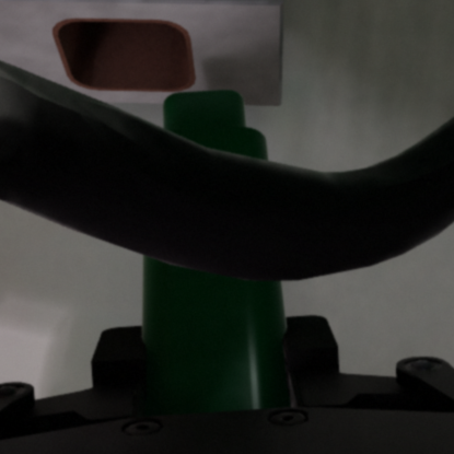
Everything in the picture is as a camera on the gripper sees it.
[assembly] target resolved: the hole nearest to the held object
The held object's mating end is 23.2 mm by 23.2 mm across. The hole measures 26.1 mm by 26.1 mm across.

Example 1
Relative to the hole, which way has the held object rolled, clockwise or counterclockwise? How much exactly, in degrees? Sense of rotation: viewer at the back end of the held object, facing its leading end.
clockwise, 1 deg
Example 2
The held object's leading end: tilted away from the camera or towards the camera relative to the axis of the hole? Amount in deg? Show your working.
If it were straight, the held object would be seen about 61° from end-on
It's seen about 47° from end-on
Its back end leans 61 - 47 = 14° towards the camera, so its leading end points away from the camera
So: away, 14 deg
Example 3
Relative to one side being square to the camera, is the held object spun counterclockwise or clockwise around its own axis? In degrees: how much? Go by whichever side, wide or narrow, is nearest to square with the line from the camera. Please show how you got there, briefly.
Across its leading end, its midline runs from (164, 119) to (244, 114)
Square to the camera, that would run from (164, 118) to (244, 114)
So it's rolled about 1° counterclockwise
So: counterclockwise, 1 deg
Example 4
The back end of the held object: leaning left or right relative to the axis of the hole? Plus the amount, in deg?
right, 4 deg
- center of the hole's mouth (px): (126, 57)
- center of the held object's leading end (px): (204, 116)
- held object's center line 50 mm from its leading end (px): (215, 334)
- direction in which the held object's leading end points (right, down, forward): [-0.06, -0.71, 0.70]
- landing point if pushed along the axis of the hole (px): (208, 60)
